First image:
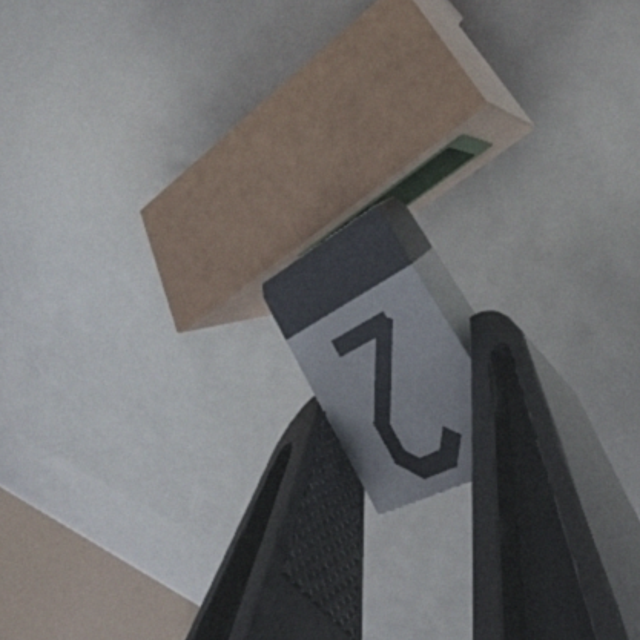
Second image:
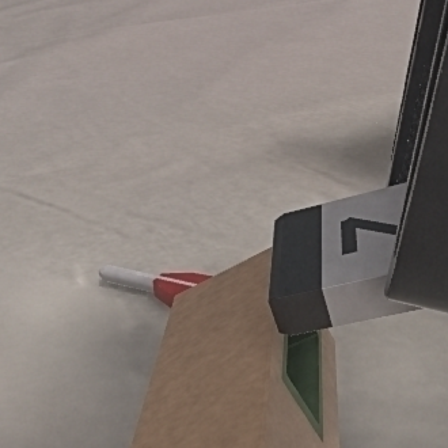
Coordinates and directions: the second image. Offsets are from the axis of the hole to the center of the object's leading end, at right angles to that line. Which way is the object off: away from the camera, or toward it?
toward

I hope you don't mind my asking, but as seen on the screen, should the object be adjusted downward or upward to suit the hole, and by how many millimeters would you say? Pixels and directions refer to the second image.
Downward, 15.1 mm

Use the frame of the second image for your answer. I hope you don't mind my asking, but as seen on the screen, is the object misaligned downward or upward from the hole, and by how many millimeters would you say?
Upward, 15.1 mm

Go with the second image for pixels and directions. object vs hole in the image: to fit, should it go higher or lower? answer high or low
low

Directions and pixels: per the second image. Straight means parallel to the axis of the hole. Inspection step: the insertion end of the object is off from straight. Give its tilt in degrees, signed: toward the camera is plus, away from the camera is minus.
4°

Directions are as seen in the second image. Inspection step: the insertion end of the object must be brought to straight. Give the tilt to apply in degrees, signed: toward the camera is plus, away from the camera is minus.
-4°

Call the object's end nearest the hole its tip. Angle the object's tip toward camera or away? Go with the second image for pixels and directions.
away

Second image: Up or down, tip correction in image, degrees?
Down 13°

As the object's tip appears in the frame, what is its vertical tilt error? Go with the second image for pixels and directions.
Tip tilted up

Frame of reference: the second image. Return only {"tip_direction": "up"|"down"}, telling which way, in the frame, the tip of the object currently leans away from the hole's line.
{"tip_direction": "up"}
